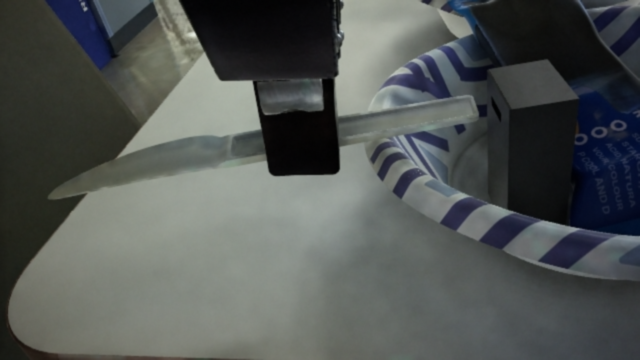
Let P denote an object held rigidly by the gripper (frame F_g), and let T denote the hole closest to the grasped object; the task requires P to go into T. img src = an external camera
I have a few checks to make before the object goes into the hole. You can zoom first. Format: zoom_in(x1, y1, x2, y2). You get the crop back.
zoom_in(360, 40, 530, 210)
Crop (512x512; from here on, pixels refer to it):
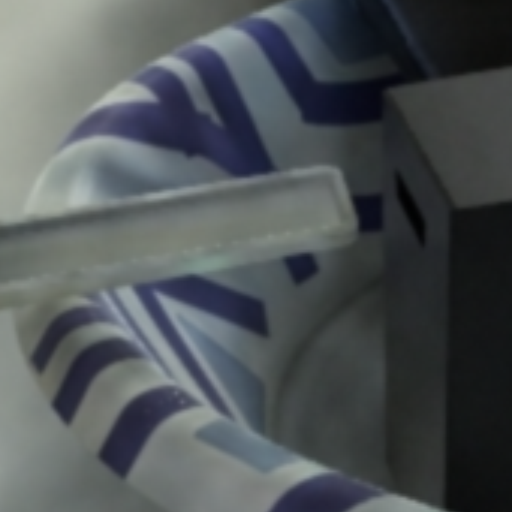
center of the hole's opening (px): (410, 208)
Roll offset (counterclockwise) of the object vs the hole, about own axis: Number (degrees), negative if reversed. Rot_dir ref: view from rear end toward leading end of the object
-12
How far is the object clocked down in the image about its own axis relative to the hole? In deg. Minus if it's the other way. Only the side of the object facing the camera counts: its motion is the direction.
+12
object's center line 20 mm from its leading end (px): (149, 241)
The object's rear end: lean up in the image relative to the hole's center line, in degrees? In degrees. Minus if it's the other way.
-1
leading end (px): (349, 203)
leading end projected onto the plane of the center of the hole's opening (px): (409, 193)
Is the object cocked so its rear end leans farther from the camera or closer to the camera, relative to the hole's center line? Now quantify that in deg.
1° farther
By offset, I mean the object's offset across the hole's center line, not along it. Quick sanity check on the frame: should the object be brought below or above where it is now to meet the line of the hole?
Below
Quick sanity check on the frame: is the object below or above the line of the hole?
Above
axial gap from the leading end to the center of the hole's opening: 5.9 mm
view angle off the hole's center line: 78°
